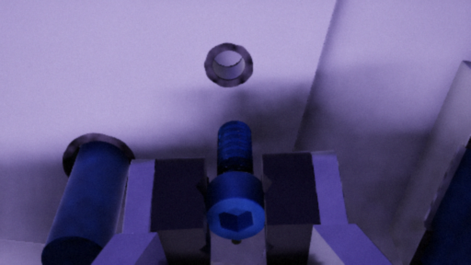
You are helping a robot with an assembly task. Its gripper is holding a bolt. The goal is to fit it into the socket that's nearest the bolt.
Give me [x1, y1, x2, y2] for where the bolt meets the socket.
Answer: [100, 0, 320, 220]
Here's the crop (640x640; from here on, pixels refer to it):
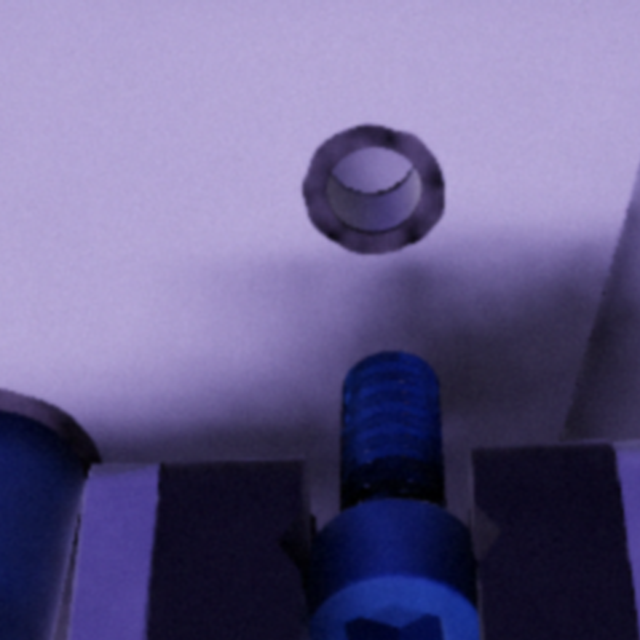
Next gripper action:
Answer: Swing the bolt's tail end 2 degrees right and 7 degrees toward the camera, pivoting on its leading end. Move the bolt 6.7 mm toward the camera. Then push it straight in.
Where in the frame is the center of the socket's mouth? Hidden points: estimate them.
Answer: (374, 191)
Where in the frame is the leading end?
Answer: (390, 385)
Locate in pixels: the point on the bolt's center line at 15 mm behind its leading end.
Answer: (393, 510)
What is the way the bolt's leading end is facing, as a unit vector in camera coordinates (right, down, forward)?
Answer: [-0.02, -0.62, 0.78]
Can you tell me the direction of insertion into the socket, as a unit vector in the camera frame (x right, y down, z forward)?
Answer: [-0.05, -0.51, 0.86]
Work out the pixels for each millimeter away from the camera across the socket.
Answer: 9.9
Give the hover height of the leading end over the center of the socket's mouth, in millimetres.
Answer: 23.7 mm
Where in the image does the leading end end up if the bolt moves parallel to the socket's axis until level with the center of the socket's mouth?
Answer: (378, 256)
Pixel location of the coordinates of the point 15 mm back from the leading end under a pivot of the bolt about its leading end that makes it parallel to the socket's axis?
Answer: (399, 489)
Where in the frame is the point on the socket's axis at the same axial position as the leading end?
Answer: (385, 313)
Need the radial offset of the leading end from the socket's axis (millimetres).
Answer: 6.7 mm
